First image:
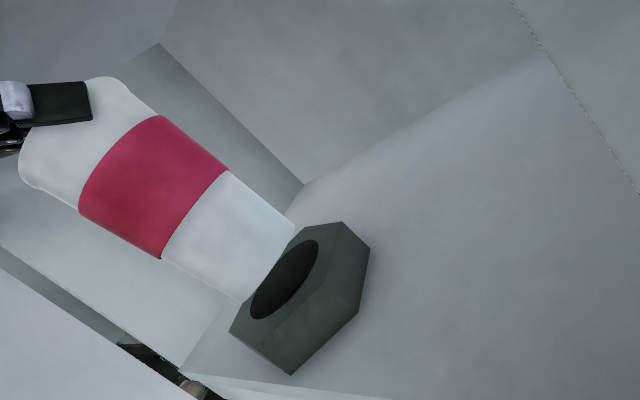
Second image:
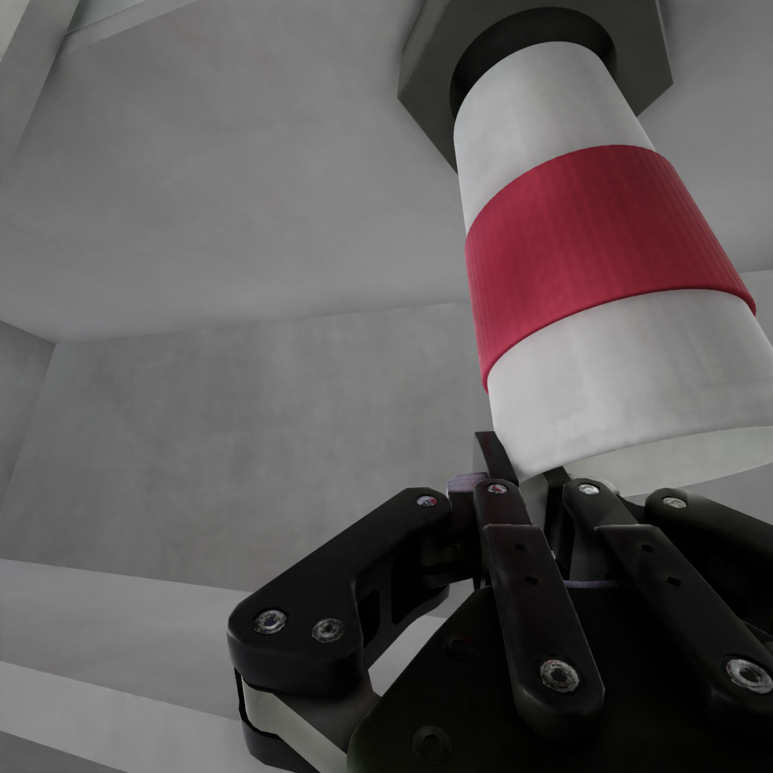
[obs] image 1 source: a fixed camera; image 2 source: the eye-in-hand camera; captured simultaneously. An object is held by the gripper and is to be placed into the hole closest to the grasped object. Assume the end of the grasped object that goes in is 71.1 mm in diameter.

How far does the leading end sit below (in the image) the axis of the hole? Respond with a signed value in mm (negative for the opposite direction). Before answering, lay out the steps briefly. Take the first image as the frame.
Leading end at (268, 263), hole at (283, 277)
Gap along the axis ≈ 16.1 mm
Pushed straight in, it lands at (284, 276)
Its miss has a component of 1.1 px toward the top of the picture
Scale that way ≈ 1.37 px/mm
Offset = 1.1 / 1.37 = 0.8 mm
Answer: -0.8
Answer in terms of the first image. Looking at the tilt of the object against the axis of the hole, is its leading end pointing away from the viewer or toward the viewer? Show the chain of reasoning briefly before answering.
If it were straight, the object would be seen about 73° from end-on
It's seen about 83° from end-on
Its tail end leans 83 - 73 = 10° away from the viewer, so its leading end points toward the viewer
Answer: toward
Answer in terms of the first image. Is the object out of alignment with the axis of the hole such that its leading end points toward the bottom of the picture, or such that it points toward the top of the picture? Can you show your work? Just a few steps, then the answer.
Leading end at (268, 263)
50 mm back along its center line: (211, 224)
If it were straight, that would be at (216, 218)
The difference has a component of 7.3 px toward the bottom of the picture
At about 1.45 px/mm, that's 7.3 / 1.45 = 5.0 mm
Its tail end leans asin(5.0 / 50) = 6° that way, so its leading end points toward the top of the picture
Answer: up
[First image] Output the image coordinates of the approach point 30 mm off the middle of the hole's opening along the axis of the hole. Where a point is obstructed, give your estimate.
(254, 252)
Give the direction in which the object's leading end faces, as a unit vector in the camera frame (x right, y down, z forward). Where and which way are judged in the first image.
[0.80, 0.58, 0.13]
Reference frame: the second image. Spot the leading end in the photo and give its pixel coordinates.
(528, 120)
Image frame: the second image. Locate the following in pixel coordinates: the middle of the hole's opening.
(529, 92)
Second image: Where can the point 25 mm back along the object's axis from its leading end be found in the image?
(542, 160)
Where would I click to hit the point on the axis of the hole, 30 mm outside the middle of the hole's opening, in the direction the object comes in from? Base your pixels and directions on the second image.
(530, 143)
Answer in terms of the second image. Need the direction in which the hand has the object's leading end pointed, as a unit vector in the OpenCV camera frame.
[-0.11, -0.91, 0.41]
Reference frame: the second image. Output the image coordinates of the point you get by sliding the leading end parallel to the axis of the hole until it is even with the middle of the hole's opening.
(528, 93)
